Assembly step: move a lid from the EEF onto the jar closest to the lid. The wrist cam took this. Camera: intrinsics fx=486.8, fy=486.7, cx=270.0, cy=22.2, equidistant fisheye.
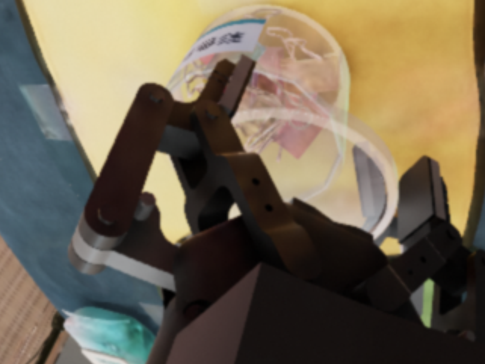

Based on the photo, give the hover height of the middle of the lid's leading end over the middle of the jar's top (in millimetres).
12.7 mm
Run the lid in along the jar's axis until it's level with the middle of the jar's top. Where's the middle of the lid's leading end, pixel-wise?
(292,164)
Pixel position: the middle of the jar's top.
(246,146)
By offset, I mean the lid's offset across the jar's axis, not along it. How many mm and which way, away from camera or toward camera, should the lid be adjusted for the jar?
3.1 mm toward the camera.
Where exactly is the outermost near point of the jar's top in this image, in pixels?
(263,70)
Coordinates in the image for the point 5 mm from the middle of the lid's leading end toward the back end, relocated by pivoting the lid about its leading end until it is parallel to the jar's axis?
(287,189)
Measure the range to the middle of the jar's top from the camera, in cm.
23.5 cm
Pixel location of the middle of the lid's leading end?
(289,182)
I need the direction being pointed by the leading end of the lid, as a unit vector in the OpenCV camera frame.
[0.18, -0.44, 0.88]
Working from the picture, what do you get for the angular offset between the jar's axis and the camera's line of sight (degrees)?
43.1°
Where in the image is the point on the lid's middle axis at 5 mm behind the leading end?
(287,189)
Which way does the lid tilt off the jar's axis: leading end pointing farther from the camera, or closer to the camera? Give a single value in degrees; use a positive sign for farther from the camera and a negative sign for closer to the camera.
-0.3
